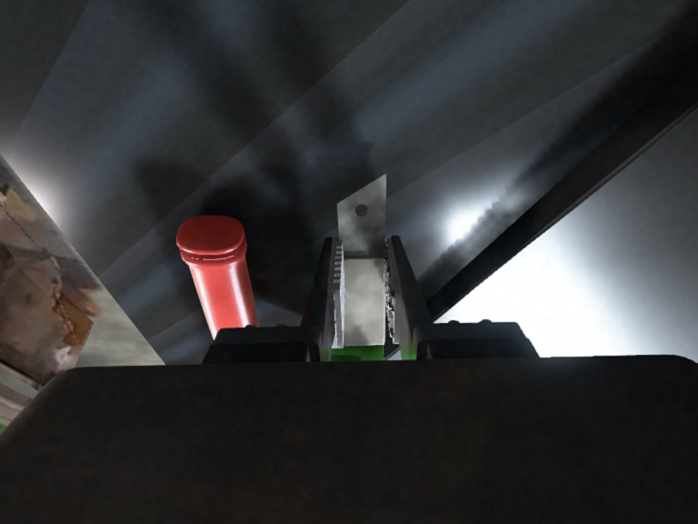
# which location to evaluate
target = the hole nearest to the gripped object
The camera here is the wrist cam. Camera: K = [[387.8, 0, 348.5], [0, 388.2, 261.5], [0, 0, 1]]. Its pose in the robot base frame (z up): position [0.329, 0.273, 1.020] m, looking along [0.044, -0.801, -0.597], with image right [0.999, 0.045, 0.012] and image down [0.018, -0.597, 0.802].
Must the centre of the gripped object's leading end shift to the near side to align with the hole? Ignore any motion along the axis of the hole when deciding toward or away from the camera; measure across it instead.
yes
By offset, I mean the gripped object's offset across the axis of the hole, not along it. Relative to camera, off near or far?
Far
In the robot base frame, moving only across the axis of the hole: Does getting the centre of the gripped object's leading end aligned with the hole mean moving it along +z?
yes
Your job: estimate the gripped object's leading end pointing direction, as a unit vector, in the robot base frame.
[0.05, -0.94, 0.34]
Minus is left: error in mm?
8.0 mm
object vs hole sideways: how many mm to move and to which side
8.0 mm, left
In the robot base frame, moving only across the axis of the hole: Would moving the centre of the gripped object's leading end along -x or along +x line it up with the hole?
-x
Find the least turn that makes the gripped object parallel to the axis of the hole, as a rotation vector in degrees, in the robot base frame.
[20, -1, -6]
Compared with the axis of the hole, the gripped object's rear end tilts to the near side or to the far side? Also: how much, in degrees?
18° to the far side
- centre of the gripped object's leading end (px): [363, 345]
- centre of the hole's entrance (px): [342, 360]
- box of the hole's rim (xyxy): [318, 353, 366, 366]
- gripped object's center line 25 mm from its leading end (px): [363, 305]
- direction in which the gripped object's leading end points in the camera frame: [0.01, 0.83, 0.55]
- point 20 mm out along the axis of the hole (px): [346, 342]
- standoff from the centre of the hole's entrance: 8.4 mm
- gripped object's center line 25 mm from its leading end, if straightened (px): [370, 320]
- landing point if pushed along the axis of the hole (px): [361, 352]
